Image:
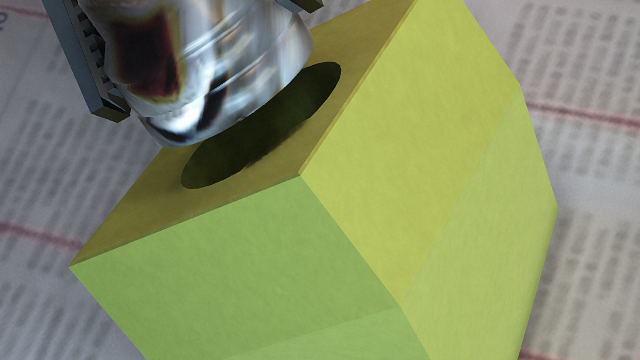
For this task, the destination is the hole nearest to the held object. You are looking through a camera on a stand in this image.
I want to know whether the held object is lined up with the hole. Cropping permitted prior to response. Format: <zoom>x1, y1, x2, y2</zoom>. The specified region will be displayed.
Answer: <zoom>90, 0, 380, 290</zoom>
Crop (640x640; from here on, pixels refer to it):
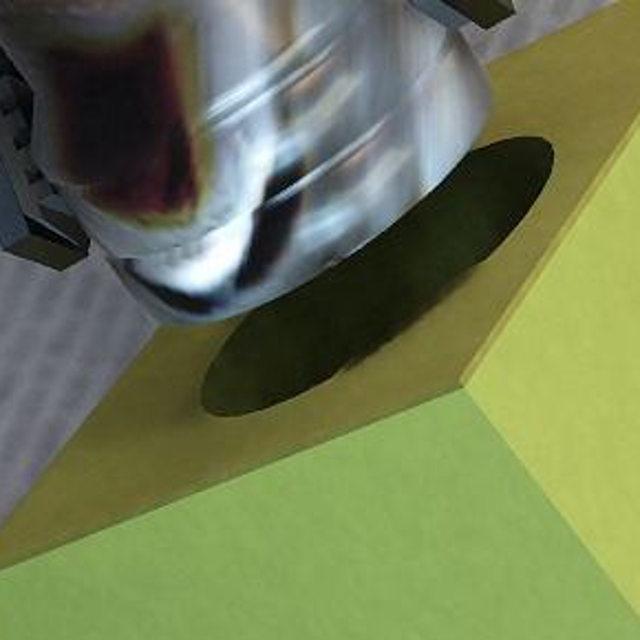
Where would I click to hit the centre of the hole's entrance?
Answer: (375, 273)
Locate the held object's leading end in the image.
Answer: (321, 201)
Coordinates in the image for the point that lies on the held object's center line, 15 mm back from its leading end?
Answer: (240, 83)
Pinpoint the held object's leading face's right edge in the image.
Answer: (493, 82)
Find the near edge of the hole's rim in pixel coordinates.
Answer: (413, 323)
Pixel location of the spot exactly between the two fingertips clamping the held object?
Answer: (254, 124)
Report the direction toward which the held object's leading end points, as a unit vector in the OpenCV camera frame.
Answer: [0.52, 0.77, 0.36]
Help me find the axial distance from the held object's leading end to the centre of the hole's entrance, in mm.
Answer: 9
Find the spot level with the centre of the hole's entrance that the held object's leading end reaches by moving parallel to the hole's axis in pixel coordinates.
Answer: (374, 271)
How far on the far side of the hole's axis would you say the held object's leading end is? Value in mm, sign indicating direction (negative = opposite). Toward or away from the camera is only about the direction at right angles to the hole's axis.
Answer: 1
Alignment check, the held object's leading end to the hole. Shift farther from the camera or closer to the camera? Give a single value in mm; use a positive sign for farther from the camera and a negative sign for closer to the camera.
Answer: -1
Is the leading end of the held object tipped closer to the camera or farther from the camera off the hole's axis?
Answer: farther
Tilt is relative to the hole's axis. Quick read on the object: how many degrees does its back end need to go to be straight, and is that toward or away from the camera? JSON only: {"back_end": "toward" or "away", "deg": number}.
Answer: {"back_end": "away", "deg": 3}
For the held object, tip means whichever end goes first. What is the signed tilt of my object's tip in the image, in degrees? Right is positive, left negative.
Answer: -3°
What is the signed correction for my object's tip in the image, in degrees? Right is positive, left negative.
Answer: 3°
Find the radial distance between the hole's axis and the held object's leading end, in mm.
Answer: 1
